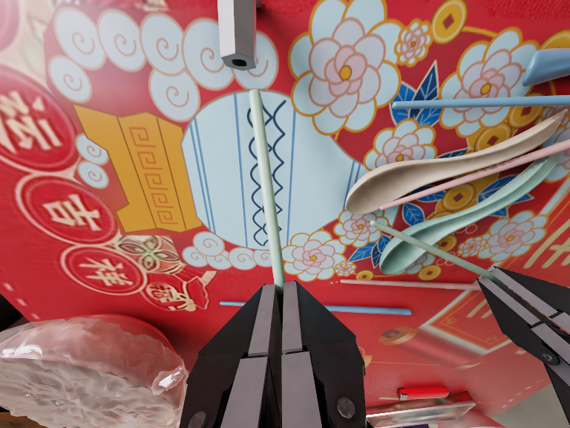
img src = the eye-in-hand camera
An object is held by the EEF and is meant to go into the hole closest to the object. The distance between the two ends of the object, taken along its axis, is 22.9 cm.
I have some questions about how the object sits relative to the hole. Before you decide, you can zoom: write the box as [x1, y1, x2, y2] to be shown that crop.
[200, 40, 320, 160]
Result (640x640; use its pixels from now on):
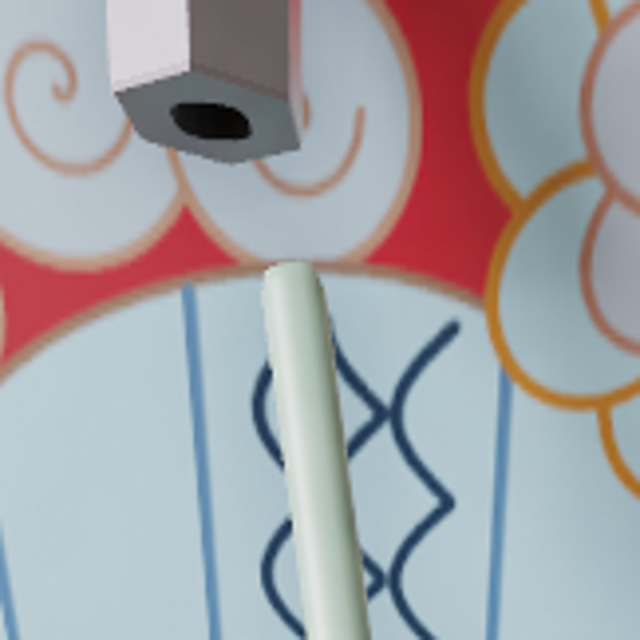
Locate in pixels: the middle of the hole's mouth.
x=211, y=122
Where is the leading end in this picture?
x=291, y=273
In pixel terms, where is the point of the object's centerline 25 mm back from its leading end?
x=325, y=529
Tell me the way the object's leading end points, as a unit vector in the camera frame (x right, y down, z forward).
[-0.13, -0.99, 0.02]
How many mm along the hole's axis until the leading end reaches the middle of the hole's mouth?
11.5 mm
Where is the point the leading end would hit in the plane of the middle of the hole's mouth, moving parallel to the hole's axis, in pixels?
x=290, y=129
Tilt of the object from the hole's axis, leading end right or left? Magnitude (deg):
left, 6.3 deg
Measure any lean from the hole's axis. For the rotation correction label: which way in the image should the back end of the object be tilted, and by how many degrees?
Left, 6.3°
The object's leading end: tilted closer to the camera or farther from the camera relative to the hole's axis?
farther
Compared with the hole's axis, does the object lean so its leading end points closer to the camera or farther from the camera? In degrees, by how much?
farther, 19.8 deg
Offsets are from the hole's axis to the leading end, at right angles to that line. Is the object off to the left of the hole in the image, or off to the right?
It's off to the right.
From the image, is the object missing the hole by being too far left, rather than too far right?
No
